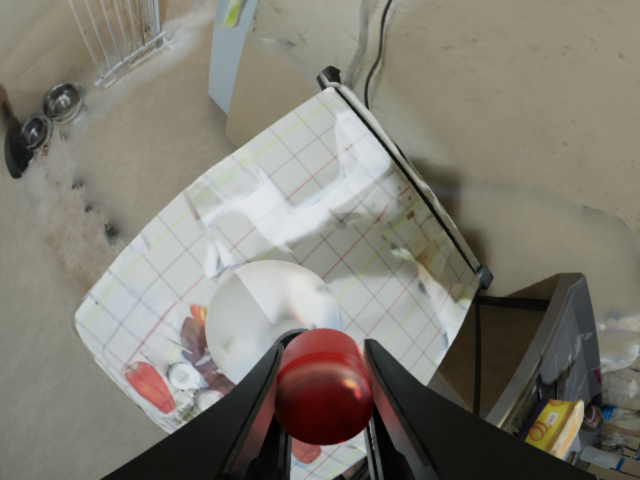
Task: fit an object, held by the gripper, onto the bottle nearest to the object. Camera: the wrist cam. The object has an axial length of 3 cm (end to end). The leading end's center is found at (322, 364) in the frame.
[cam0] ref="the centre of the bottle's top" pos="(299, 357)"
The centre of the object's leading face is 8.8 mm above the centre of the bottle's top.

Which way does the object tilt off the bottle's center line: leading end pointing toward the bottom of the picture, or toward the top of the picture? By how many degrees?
up, 5°
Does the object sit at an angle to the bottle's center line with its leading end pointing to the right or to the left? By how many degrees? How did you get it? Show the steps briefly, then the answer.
Leading end at (322, 364)
30 mm back along its center line: (324, 414)
If it were straight, that would be at (364, 401)
The difference has a component of 37.4 px to the left
At about 3.73 px/mm, that's 37.4 / 3.73 = 10.0 mm
Its rear end leans asin(10.0 / 30) = 19° that way, so its leading end points to the right
So: right, 19°
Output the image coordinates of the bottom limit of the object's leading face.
(322, 398)
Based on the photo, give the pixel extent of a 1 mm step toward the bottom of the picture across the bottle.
2.5
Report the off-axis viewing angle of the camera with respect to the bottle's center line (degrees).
24°
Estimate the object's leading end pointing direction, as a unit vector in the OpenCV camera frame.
[0.00, -0.02, 1.00]
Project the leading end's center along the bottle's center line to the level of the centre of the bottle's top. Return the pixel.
(314, 356)
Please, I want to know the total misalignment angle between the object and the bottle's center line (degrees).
20°
